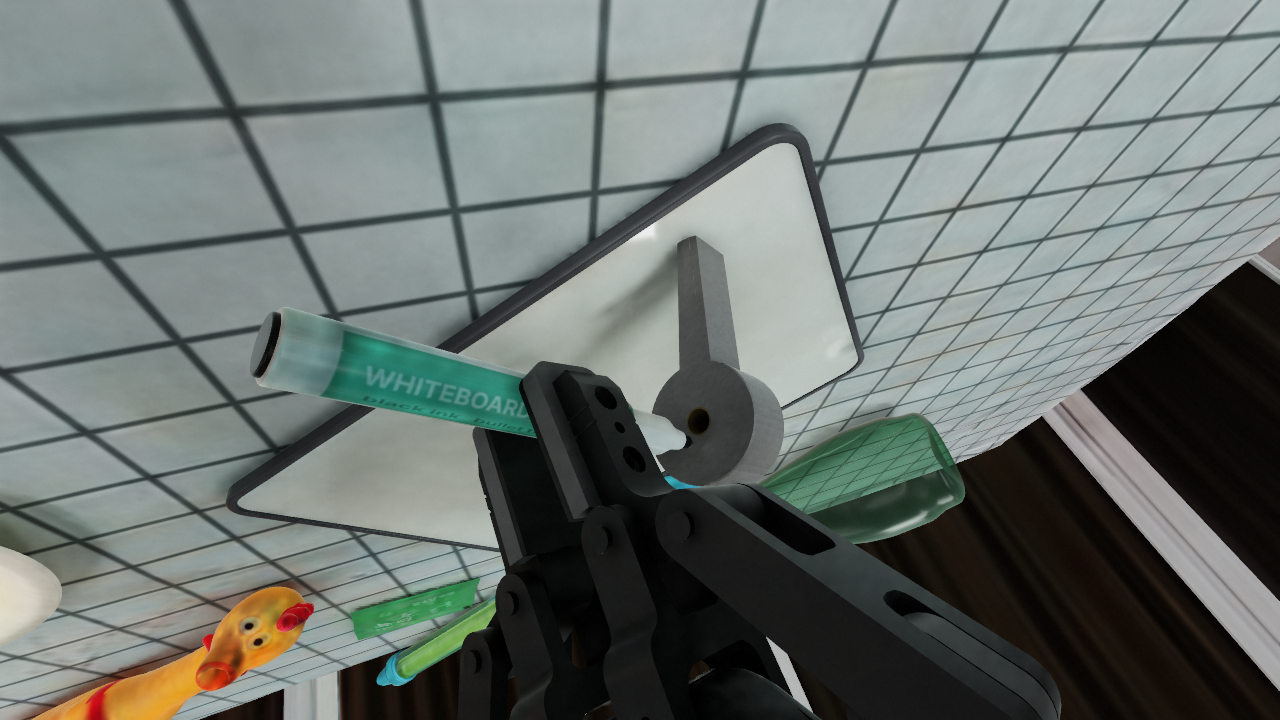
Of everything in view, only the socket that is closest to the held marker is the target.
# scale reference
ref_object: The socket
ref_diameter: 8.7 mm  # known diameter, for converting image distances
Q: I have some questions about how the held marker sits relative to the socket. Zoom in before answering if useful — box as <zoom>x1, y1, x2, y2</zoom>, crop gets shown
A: <zoom>640, 400, 750, 510</zoom>
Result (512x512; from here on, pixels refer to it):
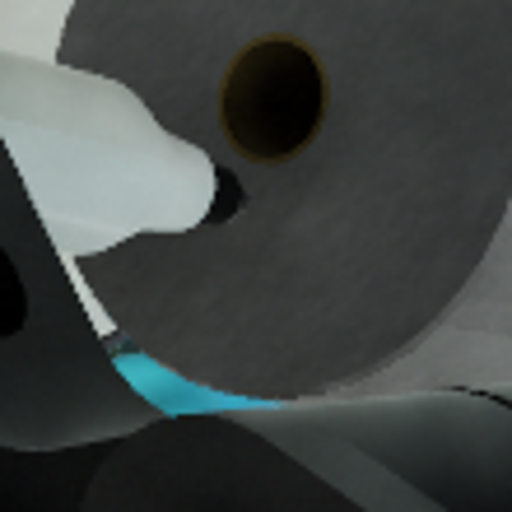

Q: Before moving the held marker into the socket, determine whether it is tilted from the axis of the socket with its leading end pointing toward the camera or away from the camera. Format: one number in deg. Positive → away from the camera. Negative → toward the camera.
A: -4

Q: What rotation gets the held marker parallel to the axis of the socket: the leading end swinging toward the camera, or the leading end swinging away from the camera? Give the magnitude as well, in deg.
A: 4 degrees away

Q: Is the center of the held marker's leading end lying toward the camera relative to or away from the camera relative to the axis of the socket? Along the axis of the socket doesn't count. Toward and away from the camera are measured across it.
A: Toward

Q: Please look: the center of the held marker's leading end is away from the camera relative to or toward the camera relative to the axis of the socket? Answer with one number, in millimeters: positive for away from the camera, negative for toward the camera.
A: -2.0

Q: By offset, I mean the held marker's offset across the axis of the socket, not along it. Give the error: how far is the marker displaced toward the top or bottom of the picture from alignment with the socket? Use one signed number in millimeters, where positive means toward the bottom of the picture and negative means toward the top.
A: +7.7 mm

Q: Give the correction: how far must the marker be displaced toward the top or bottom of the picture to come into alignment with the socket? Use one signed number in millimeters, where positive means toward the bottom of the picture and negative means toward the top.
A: -7.7 mm
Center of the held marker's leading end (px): (242, 201)
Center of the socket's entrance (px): (272, 98)
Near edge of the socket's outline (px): (320, 109)
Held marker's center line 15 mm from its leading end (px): (103, 169)
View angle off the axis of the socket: 35 degrees
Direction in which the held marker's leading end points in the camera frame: [0.69, 0.25, 0.68]
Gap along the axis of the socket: 3.4 mm
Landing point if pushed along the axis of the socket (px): (269, 207)
